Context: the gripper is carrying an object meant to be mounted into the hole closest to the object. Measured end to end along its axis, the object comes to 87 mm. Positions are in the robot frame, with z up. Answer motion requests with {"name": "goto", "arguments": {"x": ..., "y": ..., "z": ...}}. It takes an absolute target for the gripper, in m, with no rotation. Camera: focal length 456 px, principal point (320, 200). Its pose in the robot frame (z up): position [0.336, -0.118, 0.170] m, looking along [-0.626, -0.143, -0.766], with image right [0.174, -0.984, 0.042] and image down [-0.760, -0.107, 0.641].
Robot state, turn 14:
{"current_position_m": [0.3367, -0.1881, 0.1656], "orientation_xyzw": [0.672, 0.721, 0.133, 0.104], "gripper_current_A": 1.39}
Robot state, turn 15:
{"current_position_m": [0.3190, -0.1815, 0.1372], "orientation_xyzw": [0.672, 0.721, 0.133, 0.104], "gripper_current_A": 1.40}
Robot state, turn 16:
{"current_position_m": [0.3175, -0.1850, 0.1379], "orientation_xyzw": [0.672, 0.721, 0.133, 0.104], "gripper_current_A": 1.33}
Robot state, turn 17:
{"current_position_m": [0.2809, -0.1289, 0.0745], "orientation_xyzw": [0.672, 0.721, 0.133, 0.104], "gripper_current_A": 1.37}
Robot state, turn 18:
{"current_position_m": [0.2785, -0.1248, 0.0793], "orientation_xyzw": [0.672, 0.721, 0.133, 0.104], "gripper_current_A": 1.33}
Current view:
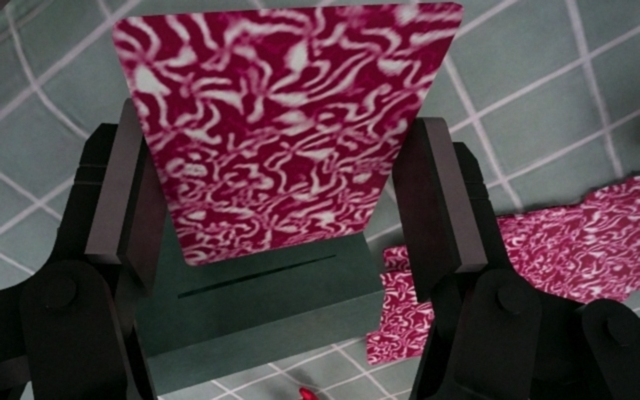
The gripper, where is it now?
[0.2785, -0.1248, 0.0793]
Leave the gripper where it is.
{"name": "goto", "arguments": {"x": 0.2785, "y": -0.1248, "z": 0.0793}}
